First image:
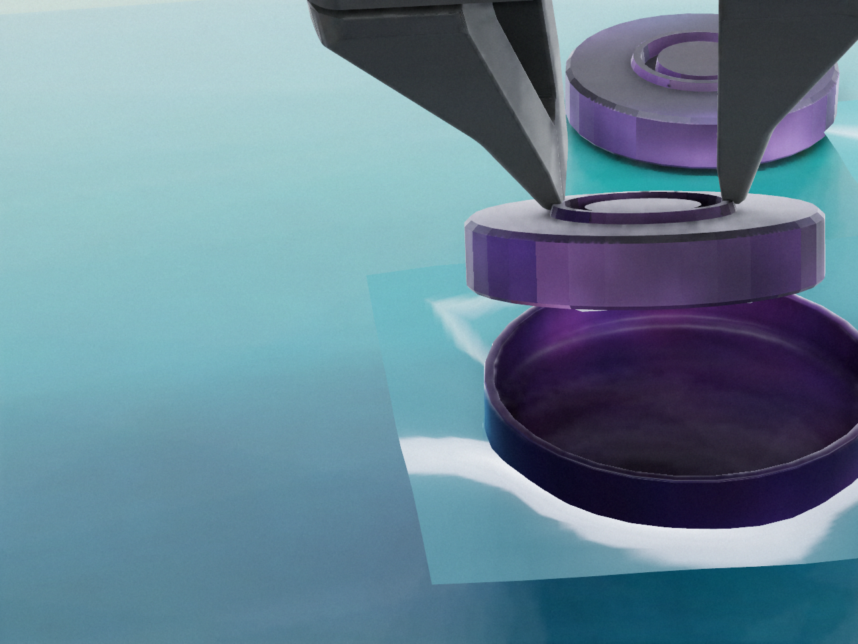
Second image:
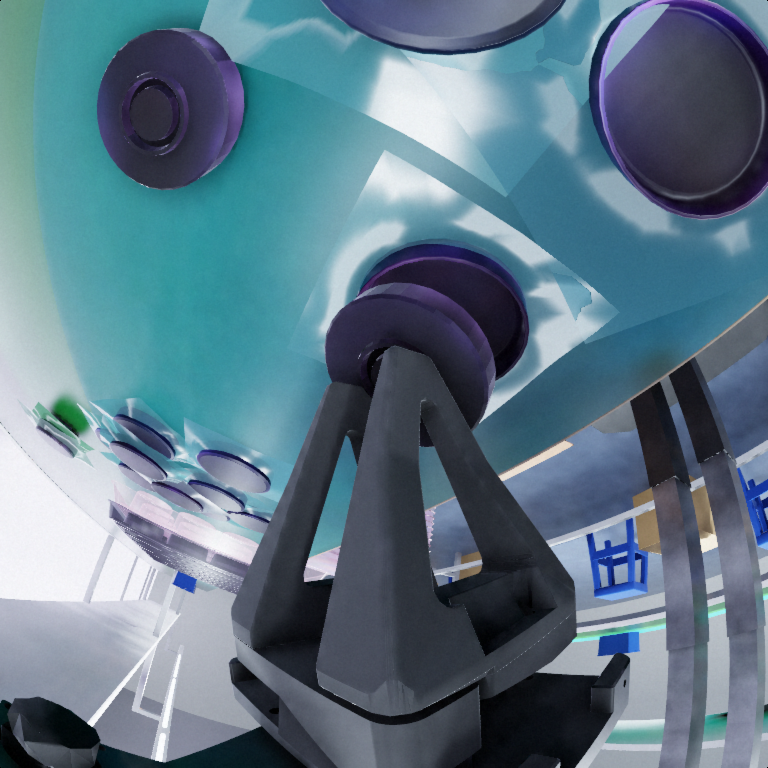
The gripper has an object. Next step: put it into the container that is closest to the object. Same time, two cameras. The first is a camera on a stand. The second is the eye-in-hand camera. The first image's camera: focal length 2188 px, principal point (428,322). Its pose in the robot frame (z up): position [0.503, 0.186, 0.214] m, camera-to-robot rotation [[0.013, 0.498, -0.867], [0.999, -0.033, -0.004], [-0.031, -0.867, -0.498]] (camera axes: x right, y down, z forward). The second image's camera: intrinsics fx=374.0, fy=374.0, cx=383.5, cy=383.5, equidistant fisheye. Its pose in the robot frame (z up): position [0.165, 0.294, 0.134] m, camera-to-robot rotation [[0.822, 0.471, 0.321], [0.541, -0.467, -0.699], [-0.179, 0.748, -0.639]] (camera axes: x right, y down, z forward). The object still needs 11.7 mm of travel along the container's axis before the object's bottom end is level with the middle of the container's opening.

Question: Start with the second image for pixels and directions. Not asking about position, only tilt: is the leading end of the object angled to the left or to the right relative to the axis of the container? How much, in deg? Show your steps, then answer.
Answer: Leading end at (414,360)
10 mm back along its center line: (401,377)
If it were straight, that would be at (409,383)
The difference has a component of 9.5 px to the left
At about 3.26 px/mm, that's 9.5 / 3.26 = 2.9 mm
Its rear end leans asin(2.9 / 10) = 17° that way, so its leading end points to the right
Answer: 17° right
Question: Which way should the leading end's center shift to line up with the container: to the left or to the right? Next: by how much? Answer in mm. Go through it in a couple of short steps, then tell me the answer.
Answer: Leading end at (414,360), container at (439,335)
Gap along the axis ≈ 11.7 mm
Pushed straight in, it lands at (418,336)
Its miss has a component of 20.5 px to the left
Scale that way ≈ 2.9 px/mm
Offset = 20.5 / 2.9 = 7.1 mm
Answer: 7.1 mm right
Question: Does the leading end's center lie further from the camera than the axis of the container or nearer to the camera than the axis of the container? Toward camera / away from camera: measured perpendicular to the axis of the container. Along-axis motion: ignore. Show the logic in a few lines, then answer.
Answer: The second image: leading end at (414,360), container at (439,335)
The first image: leading end at (644,289), container at (682,369)
Let g be the gap along the axis, d the offset away from the second image's camera, and s the offset to the right in the second image
s ≈ -7.1 mm
In the second image it looks 9.3 mm out along the axis: 0.66 g + 0.75 d + 0.03 s = 9.3
In the first image it looks 12.1 mm out along the axis: 0.86 g - 0.33 d - 0.4 s = 12.1
Solving: g = 11.7 mm, d = 2.4 mm
Answer: Further
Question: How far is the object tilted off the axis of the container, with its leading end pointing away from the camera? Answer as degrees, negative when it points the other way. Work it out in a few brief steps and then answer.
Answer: Leading end at (414,360)
10 mm back along its center line: (401,377)
If it were straight, that would be at (409,383)
The difference has a component of 3.8 px nearer to the camera
At about 2.14 px/mm, that's 3.8 / 2.14 = 1.8 mm
Its rear end leans asin(1.8 / 10) = 10° that way, so its leading end points further from the camera
Answer: 10
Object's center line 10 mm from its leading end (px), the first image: (643,224)
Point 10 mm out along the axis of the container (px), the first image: (684,313)
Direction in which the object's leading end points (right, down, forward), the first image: [0.04, 0.98, 0.17]
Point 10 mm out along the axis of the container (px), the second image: (436,355)
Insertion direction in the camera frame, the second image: [0.18, -0.75, 0.64]
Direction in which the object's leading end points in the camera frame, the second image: [0.45, -0.54, 0.71]
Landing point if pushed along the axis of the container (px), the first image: (643,354)
